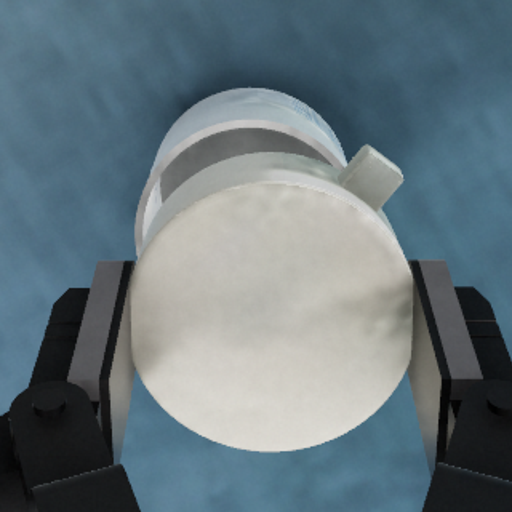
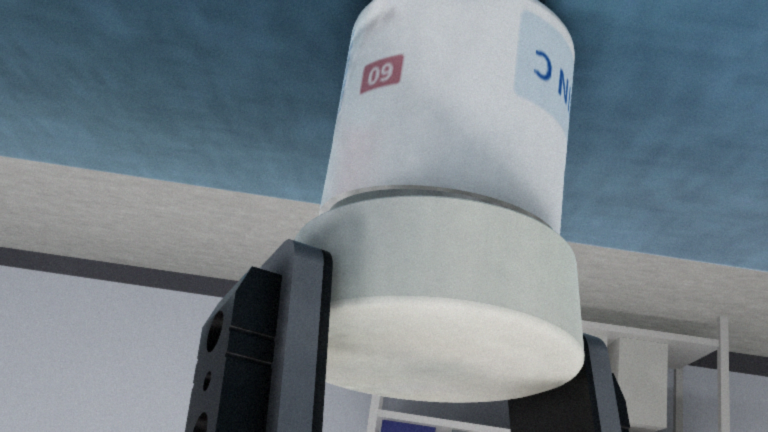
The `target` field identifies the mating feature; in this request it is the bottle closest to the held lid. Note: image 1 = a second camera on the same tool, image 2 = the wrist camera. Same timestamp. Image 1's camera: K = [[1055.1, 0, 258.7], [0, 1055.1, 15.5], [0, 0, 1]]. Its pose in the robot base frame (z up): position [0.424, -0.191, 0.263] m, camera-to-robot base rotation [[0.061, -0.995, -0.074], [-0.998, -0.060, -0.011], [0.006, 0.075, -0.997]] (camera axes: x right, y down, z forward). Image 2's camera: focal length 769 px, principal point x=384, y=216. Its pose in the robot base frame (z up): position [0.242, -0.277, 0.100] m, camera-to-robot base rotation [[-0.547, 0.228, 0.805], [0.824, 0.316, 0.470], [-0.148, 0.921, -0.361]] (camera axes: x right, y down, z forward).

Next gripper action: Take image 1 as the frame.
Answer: Tilt the held lid's tail end 8° toward the camera, pivoting on its leading end. Shift the held lid 3.9 mm left and 6.4 mm toward the camera. Then guide it straight on.

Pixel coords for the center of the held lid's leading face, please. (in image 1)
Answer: x=270, y=276

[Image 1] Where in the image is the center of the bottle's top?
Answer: x=250, y=233

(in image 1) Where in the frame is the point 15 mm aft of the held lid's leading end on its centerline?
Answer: x=271, y=312

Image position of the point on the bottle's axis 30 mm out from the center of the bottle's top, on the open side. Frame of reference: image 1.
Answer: x=249, y=280

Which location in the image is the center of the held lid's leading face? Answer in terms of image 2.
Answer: x=432, y=264

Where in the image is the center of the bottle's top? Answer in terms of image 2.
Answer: x=436, y=235

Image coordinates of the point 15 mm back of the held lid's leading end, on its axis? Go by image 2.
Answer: x=427, y=340

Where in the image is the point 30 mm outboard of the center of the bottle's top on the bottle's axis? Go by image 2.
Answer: x=417, y=383

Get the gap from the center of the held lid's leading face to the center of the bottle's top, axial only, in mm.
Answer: 8.7 mm

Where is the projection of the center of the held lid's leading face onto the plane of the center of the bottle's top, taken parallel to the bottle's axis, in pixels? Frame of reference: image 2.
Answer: x=437, y=222

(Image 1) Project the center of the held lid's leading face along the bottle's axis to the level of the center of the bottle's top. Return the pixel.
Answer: x=269, y=262
